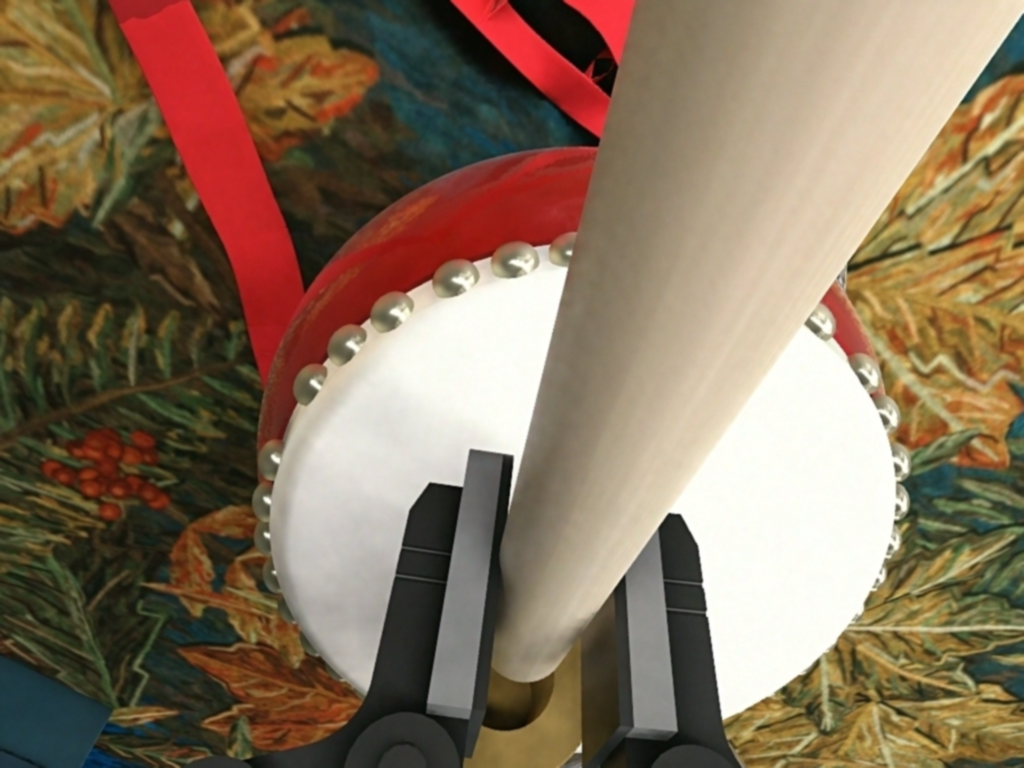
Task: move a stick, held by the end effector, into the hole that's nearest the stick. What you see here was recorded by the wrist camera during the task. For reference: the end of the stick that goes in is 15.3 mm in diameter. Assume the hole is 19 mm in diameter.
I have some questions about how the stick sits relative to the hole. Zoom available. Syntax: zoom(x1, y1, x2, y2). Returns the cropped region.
zoom(330, 408, 690, 768)
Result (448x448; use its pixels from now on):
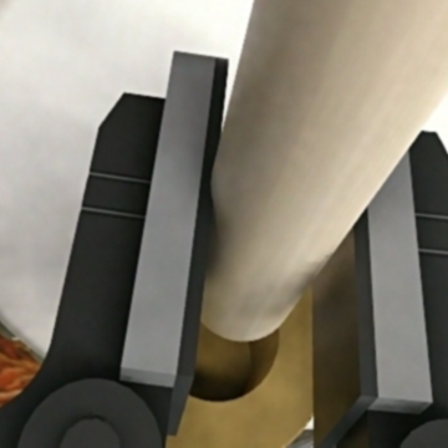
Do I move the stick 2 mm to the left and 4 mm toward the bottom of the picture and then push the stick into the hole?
Not yet. Tilt the stick's back end 6° to the right and 2° toward the top of the picture, pivoting on its leading end. Then make that move, and slide it straight in.
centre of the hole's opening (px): x=215, y=328
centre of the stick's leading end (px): x=239, y=286
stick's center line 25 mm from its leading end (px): x=267, y=226
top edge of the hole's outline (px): x=215, y=262
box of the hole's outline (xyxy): [149, 262, 279, 401]
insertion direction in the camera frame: [-0.22, 0.60, 0.77]
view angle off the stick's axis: 17°
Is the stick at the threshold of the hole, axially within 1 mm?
no
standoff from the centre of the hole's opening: 7 mm
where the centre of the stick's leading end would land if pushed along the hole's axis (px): x=228, y=301
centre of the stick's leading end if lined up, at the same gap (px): x=225, y=314
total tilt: 6°
